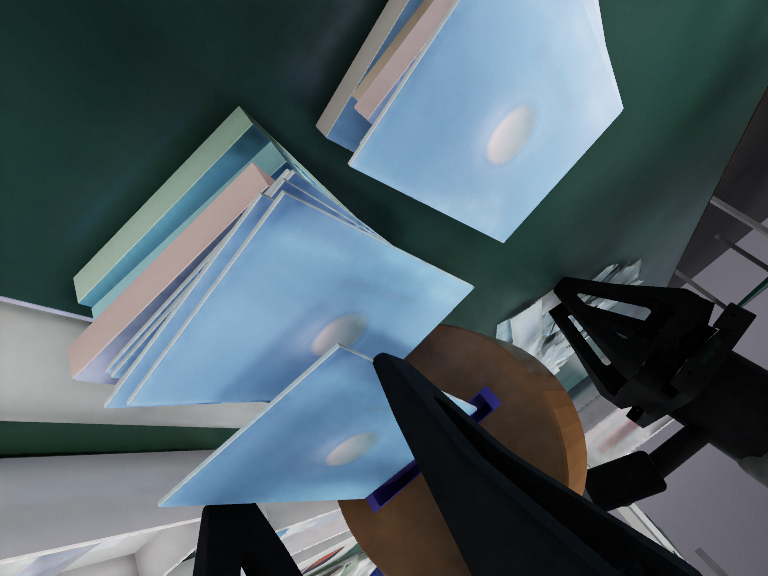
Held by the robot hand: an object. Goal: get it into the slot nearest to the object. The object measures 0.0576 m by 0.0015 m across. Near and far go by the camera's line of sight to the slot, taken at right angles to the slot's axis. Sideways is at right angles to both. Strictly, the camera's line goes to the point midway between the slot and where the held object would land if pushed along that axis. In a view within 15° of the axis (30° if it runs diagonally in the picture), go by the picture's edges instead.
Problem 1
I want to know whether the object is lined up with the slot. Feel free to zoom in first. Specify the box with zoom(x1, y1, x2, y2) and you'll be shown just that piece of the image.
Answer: zoom(140, 106, 610, 576)
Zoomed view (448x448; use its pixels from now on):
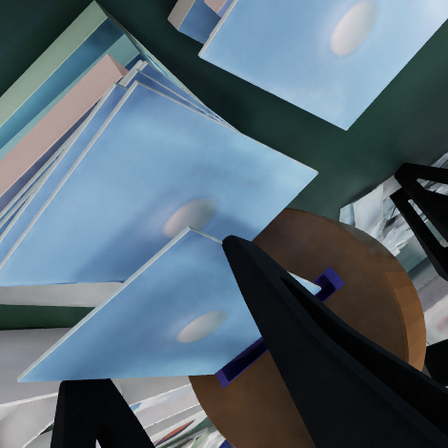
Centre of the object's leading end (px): [265, 331]
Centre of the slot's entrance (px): [274, 330]
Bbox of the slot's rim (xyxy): [219, 273, 336, 382]
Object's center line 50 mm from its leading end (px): [191, 321]
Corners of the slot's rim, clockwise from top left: [219, 366], [324, 273], [336, 289], [228, 382]
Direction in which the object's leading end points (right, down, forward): [0.51, 0.38, 0.77]
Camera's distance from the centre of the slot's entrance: 17.3 cm
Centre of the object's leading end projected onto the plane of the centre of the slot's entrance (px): [272, 329]
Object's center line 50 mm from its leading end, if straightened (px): [185, 353]
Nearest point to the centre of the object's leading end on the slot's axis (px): [266, 332]

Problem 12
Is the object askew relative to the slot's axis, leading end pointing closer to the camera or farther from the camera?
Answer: Farther

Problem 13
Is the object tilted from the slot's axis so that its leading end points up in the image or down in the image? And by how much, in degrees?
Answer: Down, 9.5°

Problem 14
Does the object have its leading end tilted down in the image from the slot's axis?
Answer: Yes

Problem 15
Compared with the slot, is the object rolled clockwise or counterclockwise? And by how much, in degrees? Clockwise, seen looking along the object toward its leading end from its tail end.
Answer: Clockwise, 0.8°
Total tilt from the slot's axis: 10.6°
